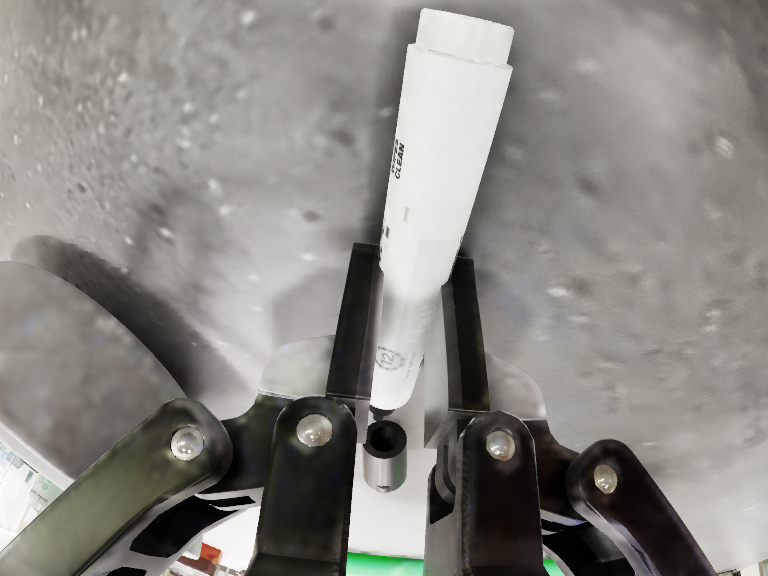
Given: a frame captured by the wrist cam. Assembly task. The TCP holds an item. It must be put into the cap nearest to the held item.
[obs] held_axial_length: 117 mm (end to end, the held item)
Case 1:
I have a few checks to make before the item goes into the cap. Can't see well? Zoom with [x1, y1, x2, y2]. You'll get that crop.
[320, 370, 440, 490]
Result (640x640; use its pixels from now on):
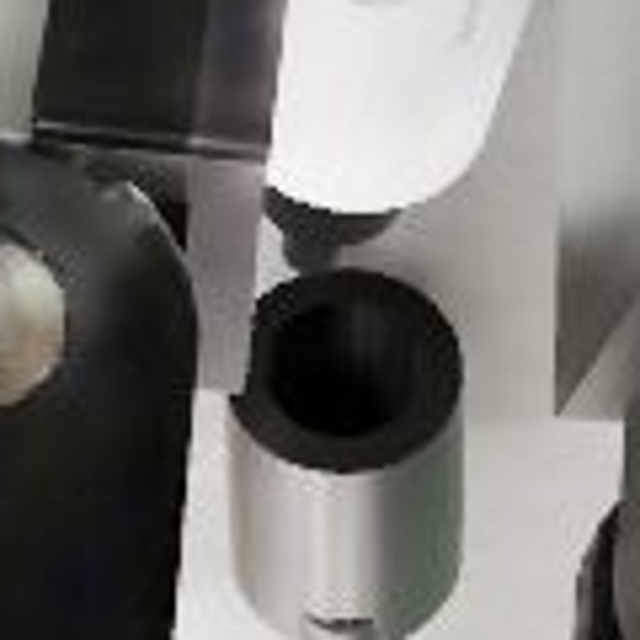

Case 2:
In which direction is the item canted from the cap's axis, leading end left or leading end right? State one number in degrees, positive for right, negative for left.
-8

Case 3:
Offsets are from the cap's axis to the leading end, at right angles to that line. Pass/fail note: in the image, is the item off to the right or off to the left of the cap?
Off to the left

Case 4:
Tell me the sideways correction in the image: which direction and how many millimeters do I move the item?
Right, 2 mm
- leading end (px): [308, 262]
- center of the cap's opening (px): [343, 368]
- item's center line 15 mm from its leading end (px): [337, 143]
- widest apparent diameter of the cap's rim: 158 px
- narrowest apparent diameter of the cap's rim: 136 px
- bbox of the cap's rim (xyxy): [264, 301, 422, 438]
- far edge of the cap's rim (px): [340, 301]
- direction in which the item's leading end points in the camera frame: [-0.13, 0.73, 0.67]
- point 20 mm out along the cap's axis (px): [340, 211]
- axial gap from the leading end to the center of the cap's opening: 10 mm
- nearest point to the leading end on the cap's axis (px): [341, 292]
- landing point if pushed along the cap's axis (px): [311, 339]
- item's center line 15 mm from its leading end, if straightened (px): [302, 130]
